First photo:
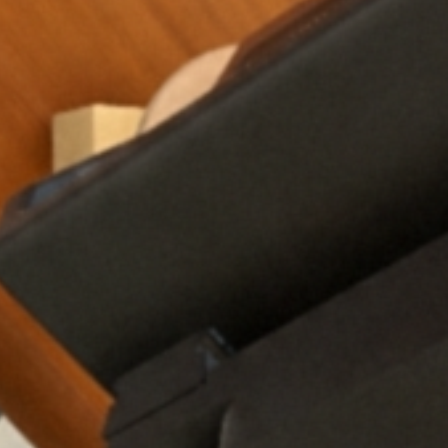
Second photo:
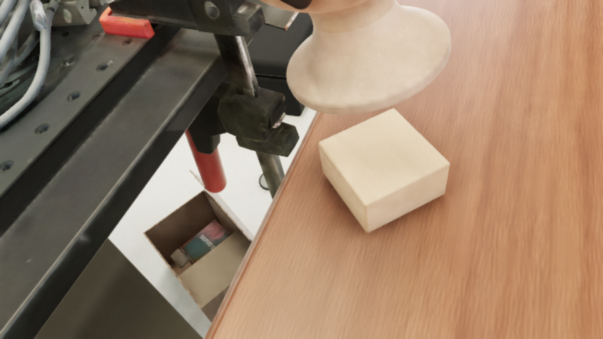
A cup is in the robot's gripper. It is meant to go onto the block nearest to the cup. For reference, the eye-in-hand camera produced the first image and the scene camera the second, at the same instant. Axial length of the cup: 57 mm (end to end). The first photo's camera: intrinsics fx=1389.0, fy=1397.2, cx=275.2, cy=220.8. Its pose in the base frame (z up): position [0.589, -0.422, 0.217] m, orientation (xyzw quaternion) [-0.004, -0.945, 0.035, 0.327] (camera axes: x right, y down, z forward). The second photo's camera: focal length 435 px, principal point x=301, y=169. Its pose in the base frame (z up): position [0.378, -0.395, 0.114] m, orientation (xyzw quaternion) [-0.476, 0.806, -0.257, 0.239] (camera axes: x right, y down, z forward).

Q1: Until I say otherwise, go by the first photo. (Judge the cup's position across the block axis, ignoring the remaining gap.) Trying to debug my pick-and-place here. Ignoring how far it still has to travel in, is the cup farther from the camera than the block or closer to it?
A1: Closer

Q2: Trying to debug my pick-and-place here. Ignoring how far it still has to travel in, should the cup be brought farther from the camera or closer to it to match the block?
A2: Farther

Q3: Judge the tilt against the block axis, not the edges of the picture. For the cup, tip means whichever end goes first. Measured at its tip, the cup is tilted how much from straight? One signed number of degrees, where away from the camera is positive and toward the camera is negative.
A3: +9°
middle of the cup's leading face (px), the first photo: x=246, y=179
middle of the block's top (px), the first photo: x=168, y=191
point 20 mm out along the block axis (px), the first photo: x=236, y=180
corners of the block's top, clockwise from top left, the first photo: x=93, y=102, x=233, y=113, x=238, y=273, x=97, y=275
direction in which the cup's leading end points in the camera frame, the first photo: [-0.50, -0.07, 0.86]
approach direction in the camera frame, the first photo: [-0.62, 0.07, 0.78]
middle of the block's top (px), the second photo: x=380, y=151
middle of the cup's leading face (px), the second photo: x=366, y=62
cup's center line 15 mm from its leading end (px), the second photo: x=352, y=10
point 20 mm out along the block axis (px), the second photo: x=380, y=101
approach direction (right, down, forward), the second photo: [0.14, 0.64, 0.75]
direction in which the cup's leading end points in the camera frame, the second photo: [0.32, 0.66, 0.68]
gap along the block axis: 30 mm
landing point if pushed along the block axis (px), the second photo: x=369, y=142
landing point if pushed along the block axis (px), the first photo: x=143, y=195

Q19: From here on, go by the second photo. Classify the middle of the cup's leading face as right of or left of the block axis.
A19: left

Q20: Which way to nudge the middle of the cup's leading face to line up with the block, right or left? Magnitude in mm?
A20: right, 3 mm
